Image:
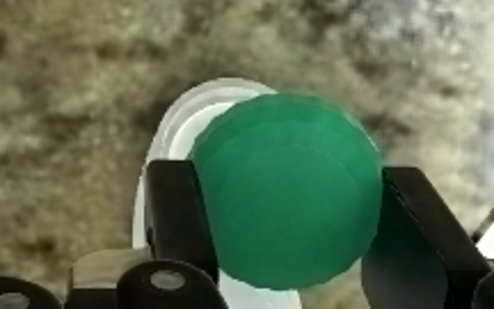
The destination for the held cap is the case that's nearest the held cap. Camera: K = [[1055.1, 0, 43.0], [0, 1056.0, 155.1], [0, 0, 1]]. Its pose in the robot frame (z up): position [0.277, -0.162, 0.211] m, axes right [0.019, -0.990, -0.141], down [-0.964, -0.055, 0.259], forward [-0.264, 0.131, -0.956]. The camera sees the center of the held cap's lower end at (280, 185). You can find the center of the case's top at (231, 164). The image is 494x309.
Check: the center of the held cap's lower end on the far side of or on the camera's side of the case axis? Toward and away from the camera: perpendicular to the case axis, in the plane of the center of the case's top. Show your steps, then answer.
Leading end at (280, 185), case at (231, 164)
Gap along the axis ≈ 29.5 mm
Pushed straight on, it lands at (268, 140)
Its miss has a component of 17.0 px towards the camera
Scale that way ≈ 5.12 px/mm
Offset = 17.0 / 5.12 = 3.3 mm
Final answer: camera's side
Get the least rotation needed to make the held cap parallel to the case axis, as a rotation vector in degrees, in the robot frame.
[-2, 6, 0]
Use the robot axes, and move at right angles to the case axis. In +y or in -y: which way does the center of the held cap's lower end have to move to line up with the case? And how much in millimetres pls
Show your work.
Move right ≈ -7.5 mm, along [0.24, -0.97, 0.00]
Move away from the camera ≈ 3.3 mm, along [-0.97, -0.24, 0.00]
y: -7.5 × -0.97 + 3.3 × -0.24 = 6.5 mm
Final answer: +y, 6.5 mm
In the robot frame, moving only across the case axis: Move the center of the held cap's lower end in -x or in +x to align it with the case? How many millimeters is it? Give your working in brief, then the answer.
Move right ≈ -7.5 mm, along [0.24, -0.97, 0.00]
Move away from the camera ≈ 3.3 mm, along [-0.97, -0.24, 0.00]
x: -7.5 × 0.24 + 3.3 × -0.97 = -5.0 mm
Final answer: -x, 5.0 mm
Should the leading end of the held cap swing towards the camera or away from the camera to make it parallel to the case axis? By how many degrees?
away, 6°
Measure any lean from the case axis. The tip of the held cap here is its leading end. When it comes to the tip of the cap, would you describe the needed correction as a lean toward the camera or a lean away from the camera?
Away
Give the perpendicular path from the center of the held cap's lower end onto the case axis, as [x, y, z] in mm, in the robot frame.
[-5.0, 6.5, 0.0]
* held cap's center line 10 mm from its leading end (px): (286, 211)
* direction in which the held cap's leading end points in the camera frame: [0.10, -0.36, 0.93]
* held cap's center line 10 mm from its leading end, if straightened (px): (284, 204)
